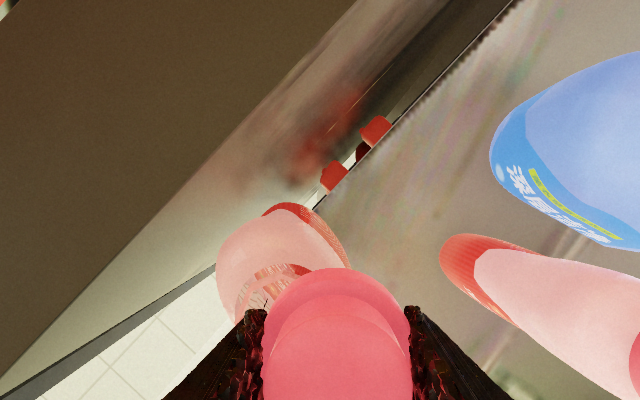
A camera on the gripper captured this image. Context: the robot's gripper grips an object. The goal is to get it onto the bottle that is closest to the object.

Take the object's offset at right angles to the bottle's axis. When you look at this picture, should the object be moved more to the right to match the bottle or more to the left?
left

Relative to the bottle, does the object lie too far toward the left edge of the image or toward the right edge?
It lies too far toward the right edge.

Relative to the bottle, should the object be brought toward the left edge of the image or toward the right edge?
It should be brought toward the left edge.

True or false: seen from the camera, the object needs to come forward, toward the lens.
False
